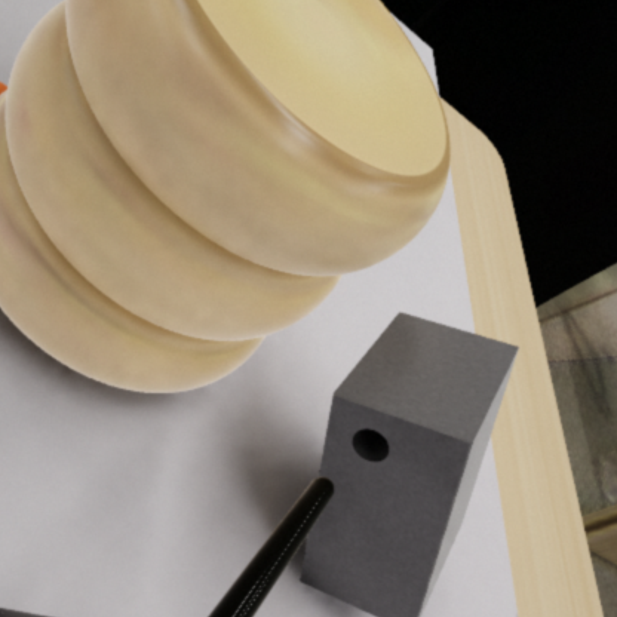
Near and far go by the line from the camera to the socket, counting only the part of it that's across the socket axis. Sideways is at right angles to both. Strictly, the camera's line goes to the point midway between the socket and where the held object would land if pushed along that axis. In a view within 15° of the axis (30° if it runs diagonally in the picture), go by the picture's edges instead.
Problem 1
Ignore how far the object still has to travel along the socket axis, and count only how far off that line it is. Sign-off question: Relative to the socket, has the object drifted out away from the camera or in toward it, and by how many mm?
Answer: In toward the camera, 3.8 mm
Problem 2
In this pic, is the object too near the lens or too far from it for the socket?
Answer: Too near
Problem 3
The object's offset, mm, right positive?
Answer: -3.5 mm
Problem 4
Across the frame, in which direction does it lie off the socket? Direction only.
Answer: left
